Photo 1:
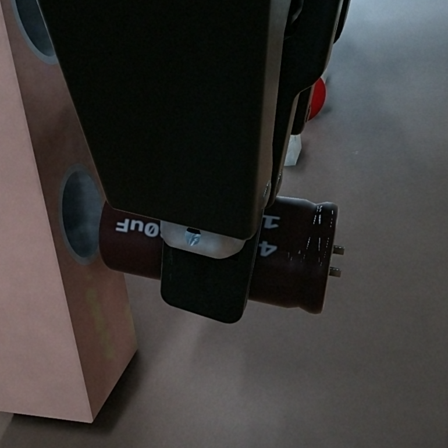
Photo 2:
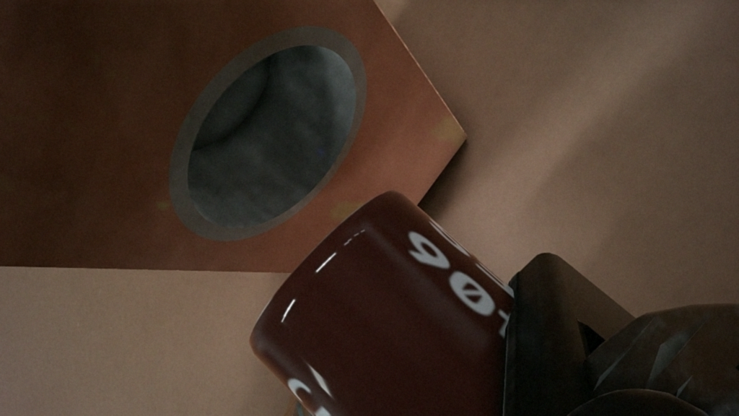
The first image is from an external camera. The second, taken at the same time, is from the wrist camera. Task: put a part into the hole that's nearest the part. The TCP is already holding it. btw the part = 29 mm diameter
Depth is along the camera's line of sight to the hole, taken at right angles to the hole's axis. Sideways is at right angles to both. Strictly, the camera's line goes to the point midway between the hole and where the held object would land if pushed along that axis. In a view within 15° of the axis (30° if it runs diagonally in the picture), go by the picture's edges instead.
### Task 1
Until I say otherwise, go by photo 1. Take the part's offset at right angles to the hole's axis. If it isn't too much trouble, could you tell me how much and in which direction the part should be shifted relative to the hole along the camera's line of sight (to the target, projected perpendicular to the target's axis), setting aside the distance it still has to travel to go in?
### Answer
8.7 mm away from the camera

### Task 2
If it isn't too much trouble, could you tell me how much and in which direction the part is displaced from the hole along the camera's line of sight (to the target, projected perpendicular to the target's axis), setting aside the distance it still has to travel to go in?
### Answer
8.7 mm toward the camera

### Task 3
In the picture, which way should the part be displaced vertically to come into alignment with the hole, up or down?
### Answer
Up

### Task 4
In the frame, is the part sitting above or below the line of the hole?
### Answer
Below

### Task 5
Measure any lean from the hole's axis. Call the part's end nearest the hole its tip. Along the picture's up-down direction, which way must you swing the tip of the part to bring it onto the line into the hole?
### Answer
Downward

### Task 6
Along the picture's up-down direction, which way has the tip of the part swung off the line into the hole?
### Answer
Upward
